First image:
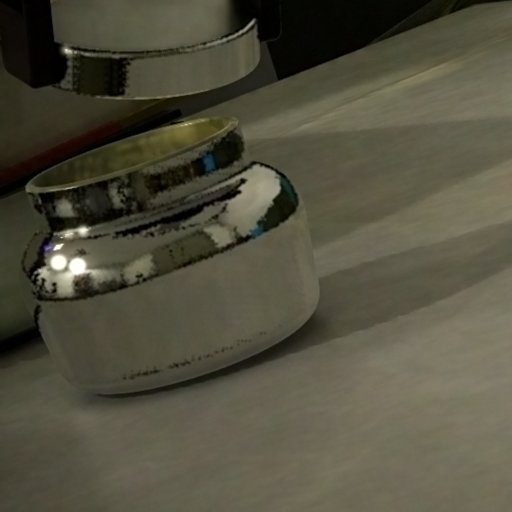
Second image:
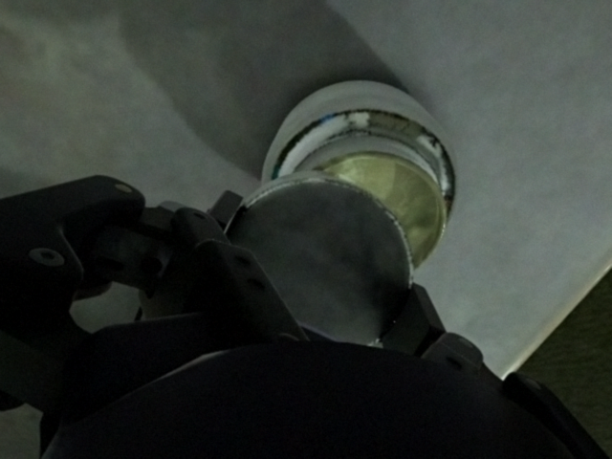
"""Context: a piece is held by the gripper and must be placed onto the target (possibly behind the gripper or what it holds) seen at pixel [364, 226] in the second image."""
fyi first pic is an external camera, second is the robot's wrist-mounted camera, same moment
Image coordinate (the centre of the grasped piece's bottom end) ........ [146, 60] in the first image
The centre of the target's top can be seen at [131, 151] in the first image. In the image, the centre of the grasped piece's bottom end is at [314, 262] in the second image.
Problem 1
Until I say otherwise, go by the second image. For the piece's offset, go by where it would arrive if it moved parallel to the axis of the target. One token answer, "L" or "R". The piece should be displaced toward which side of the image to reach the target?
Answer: R

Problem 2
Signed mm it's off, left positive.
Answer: 18.4 mm

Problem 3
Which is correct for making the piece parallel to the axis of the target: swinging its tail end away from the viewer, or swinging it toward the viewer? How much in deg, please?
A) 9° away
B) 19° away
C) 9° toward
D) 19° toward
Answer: B

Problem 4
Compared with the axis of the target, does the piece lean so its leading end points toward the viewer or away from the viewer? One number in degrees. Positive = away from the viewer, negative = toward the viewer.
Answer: 19
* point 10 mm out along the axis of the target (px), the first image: [119, 117]
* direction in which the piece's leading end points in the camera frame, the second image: [0.01, -0.26, 0.97]
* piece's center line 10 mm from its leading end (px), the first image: [144, 26]
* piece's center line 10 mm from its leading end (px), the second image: [314, 271]
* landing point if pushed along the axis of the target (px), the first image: [169, 131]
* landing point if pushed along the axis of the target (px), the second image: [314, 228]

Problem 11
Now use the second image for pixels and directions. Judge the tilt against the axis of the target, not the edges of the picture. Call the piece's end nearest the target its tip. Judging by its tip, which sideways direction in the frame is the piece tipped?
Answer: Left

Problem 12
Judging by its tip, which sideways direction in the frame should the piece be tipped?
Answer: Right
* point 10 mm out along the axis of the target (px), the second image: [366, 242]

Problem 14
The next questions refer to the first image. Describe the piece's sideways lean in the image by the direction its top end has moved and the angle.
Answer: Right, 14°

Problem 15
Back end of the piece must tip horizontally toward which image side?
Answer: Left

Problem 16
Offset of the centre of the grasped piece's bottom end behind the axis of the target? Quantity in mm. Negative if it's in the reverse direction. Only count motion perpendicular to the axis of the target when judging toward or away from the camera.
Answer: 14.1

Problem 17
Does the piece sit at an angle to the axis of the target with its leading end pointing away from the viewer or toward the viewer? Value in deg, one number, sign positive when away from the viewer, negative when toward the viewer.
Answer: 14

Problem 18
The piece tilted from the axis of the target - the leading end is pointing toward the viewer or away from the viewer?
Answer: away
